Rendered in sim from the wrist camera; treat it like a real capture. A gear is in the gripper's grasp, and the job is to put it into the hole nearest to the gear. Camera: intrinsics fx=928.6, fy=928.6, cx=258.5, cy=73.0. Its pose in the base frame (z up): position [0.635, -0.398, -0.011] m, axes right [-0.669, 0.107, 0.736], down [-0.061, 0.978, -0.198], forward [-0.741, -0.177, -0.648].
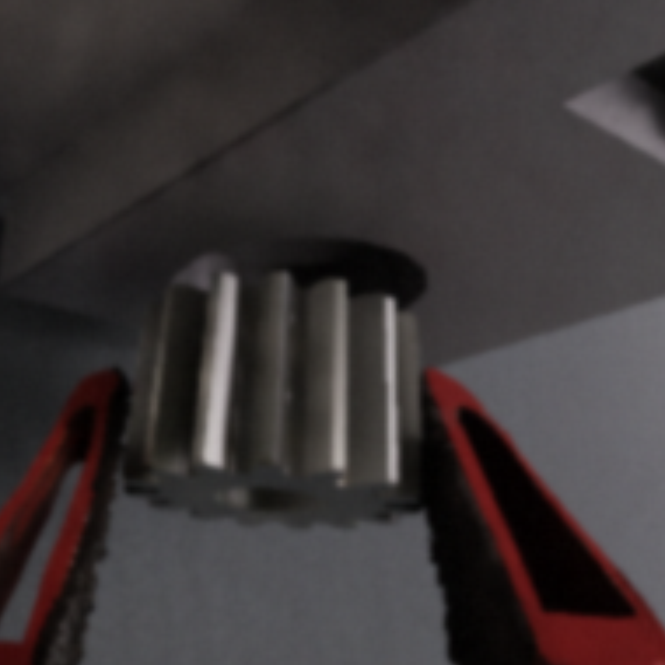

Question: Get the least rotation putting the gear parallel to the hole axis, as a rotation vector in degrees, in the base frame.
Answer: [2, -2, 4]
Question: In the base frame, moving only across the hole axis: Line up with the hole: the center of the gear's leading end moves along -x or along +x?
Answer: -x
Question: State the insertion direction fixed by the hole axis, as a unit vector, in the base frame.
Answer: [-0.35, -0.91, -0.21]
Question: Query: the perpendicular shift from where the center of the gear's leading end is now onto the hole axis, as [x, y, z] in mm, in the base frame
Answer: [-8.4, 4.0, -3.2]
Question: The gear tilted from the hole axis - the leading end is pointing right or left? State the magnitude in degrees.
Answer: 4.5° right
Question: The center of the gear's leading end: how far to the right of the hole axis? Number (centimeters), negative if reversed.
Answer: -0.34
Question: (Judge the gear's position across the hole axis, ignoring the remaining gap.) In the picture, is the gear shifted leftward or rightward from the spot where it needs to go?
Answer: It's shifted leftward.
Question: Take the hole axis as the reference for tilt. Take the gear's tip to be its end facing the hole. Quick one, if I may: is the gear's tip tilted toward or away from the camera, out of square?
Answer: Away
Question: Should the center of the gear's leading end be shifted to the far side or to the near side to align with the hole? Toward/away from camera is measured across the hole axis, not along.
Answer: far side
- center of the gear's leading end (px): (280, 325)
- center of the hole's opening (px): (299, 289)
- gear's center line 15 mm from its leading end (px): (275, 424)
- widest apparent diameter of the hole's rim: 253 px
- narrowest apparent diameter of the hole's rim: 94 px
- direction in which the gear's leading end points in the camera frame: [0.06, -0.81, 0.58]
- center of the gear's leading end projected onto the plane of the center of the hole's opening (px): (278, 269)
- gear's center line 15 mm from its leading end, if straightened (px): (283, 425)
